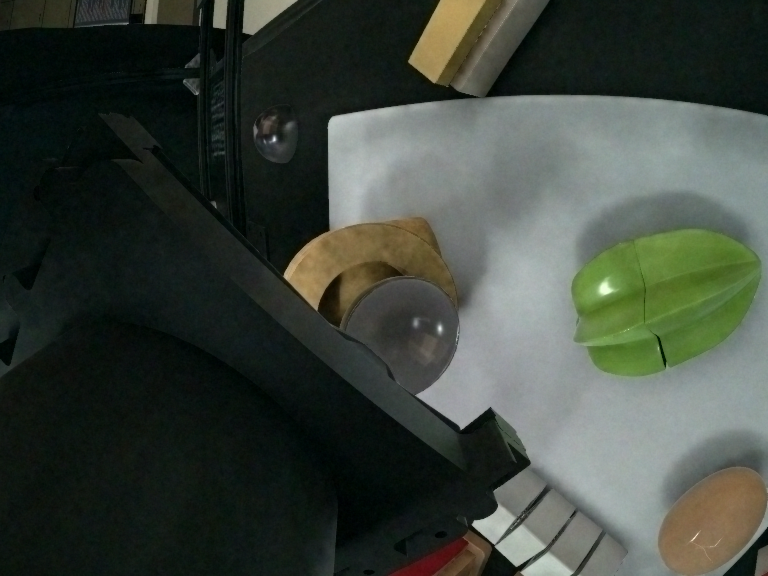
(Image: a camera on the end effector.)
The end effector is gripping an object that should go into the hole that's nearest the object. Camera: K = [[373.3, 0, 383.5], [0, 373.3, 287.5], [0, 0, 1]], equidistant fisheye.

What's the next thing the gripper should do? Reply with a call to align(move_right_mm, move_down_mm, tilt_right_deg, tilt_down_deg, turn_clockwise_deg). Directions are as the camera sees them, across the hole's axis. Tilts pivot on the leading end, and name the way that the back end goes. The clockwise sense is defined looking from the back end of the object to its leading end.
align(-2.2, -2.0, -5, -5, 0)
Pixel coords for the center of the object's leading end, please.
(380, 322)
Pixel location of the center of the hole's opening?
(375, 318)
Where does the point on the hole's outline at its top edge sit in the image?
(374, 259)
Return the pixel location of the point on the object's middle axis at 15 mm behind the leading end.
(393, 332)
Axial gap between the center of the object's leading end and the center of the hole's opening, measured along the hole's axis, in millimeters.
1 mm
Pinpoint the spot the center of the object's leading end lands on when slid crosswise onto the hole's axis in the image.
(375, 318)
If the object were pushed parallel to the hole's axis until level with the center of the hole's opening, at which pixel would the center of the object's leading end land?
(379, 322)
